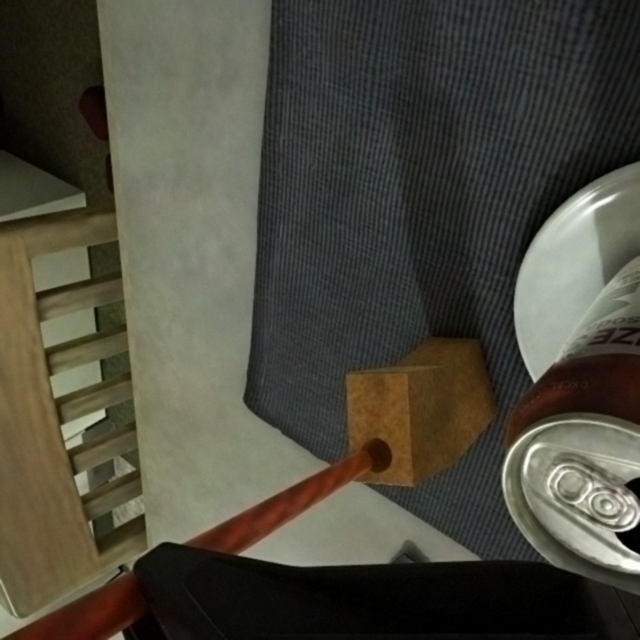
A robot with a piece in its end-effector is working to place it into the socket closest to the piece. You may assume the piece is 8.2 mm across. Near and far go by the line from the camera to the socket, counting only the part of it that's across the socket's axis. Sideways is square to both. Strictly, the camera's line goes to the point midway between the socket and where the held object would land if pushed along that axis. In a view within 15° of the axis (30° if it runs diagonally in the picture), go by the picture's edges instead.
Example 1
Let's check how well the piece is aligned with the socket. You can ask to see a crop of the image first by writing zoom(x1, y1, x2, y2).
zoom(310, 420, 410, 520)
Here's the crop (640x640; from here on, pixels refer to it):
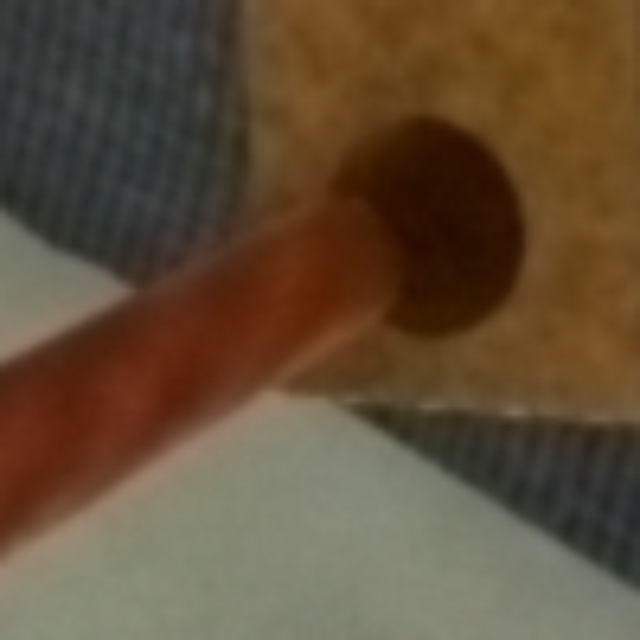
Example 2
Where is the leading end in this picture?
(339, 262)
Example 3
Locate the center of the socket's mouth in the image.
(423, 226)
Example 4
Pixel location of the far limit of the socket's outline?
(333, 262)
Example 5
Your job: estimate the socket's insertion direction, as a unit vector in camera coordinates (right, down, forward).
[0.50, 0.01, 0.86]
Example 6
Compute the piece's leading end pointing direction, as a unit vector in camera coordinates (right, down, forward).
[0.35, 0.04, 0.94]
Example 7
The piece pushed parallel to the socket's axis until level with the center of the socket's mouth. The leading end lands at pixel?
(394, 240)
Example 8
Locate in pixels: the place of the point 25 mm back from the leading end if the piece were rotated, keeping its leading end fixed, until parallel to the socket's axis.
(143, 340)
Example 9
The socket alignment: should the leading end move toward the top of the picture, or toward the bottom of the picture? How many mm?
0.2 mm up
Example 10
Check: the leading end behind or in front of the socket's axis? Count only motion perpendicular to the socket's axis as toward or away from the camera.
Behind
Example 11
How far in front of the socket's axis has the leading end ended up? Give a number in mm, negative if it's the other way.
-2.3
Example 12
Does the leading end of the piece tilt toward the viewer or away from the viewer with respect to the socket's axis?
Away
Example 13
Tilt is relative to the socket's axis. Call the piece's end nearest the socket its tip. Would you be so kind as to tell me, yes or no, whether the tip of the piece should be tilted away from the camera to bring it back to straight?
No
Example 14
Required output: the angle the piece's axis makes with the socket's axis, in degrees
10
